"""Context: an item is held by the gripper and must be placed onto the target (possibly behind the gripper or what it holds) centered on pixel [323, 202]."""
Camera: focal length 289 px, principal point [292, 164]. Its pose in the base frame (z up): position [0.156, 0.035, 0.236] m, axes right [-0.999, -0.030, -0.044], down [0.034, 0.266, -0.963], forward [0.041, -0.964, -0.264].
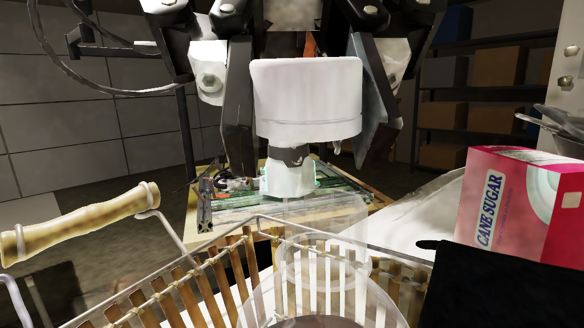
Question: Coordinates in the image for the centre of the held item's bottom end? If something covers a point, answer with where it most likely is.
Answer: [305, 128]

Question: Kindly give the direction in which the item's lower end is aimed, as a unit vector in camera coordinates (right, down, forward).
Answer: [0.03, 0.94, 0.34]

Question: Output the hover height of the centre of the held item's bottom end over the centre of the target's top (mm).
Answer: 22.7 mm

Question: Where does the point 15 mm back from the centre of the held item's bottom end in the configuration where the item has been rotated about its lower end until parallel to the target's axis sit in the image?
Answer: [304, 75]

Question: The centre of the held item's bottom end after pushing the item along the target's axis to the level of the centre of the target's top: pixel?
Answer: [308, 201]

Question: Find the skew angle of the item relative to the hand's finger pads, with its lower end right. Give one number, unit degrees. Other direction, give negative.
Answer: +1

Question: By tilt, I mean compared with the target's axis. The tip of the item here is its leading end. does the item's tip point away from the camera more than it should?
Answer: yes

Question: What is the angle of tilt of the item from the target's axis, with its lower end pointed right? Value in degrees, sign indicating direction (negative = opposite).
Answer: -1

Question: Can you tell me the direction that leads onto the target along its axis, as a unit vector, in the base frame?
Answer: [0.00, 0.00, -1.00]

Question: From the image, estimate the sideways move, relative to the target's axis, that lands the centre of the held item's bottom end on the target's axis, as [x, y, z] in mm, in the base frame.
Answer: [-4.5, 1.5, 0.0]

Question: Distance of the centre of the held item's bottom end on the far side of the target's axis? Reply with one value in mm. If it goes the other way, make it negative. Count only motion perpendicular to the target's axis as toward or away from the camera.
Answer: +1.3

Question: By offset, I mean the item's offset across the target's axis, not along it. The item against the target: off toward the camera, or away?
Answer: away

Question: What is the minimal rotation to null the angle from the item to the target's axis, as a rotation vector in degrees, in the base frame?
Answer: [4, 1, 0]

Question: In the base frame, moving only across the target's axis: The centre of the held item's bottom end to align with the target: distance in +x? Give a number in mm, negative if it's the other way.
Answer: -4.5

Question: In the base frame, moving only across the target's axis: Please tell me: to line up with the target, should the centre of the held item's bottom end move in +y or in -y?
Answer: +y

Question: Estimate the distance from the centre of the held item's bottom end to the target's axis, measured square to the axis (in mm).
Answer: 4.8 mm

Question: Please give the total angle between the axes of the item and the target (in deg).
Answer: 4°
